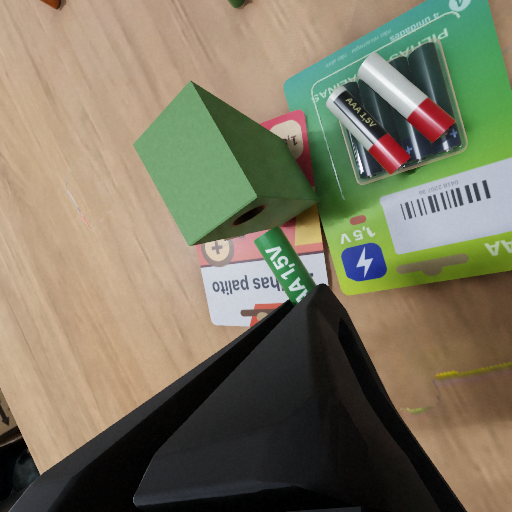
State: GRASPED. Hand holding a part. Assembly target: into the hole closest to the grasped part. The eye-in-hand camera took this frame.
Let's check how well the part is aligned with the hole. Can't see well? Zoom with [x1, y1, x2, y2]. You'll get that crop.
[180, 170, 340, 330]
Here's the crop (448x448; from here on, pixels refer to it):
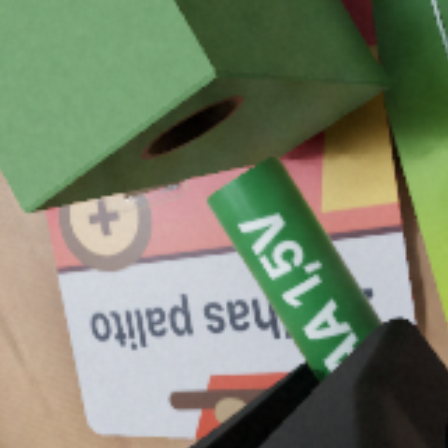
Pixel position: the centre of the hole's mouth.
(192, 128)
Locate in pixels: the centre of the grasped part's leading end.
(240, 176)
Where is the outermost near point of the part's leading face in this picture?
(239, 174)
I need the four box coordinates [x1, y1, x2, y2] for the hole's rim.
[147, 100, 237, 155]
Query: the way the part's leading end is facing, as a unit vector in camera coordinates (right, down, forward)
[-0.53, -0.85, -0.01]
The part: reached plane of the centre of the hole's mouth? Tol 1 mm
No
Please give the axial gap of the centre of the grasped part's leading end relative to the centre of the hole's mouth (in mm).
8
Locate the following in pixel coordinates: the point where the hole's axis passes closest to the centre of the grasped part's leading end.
(224, 184)
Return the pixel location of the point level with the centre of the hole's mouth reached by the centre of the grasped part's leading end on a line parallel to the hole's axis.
(208, 120)
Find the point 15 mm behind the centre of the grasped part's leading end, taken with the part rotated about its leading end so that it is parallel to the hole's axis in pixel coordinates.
(302, 285)
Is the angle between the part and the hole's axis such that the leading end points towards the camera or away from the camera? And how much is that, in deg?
5° towards
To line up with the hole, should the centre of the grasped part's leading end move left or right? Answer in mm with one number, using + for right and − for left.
-2
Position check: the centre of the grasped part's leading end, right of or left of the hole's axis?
Right
